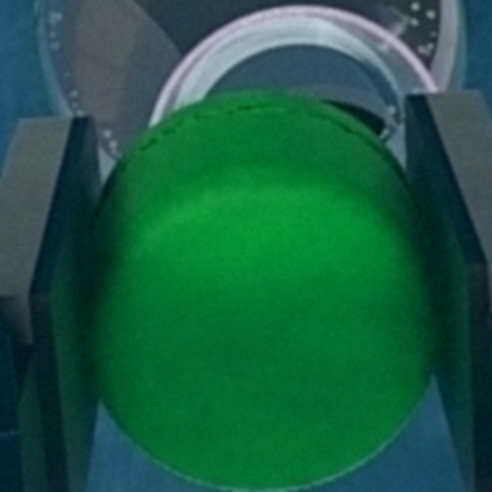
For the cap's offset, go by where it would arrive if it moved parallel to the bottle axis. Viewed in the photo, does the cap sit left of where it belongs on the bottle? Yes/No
Yes

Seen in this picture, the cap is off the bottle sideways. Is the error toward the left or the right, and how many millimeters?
Toward the left, 6.6 mm

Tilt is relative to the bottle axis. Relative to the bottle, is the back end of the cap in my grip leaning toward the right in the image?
No

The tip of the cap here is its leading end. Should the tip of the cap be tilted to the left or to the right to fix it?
The tip should be tilted to the left.

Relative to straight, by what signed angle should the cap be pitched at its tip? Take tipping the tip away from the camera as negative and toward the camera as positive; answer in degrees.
-6°
